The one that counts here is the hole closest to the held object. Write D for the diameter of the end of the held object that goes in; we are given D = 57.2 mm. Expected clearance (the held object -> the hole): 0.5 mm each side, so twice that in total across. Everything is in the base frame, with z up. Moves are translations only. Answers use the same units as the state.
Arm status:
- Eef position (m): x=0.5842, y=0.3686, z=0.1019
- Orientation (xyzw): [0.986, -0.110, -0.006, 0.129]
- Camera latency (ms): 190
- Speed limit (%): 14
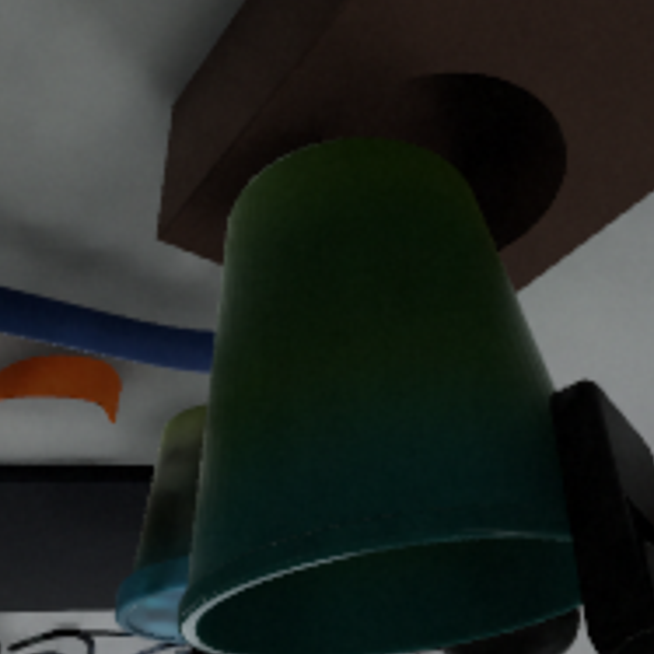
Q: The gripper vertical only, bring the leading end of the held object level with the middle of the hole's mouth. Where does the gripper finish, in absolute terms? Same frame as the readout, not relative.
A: x=0.5842, y=0.3686, z=0.0927
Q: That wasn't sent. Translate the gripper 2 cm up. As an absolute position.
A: x=0.5842, y=0.3686, z=0.1219
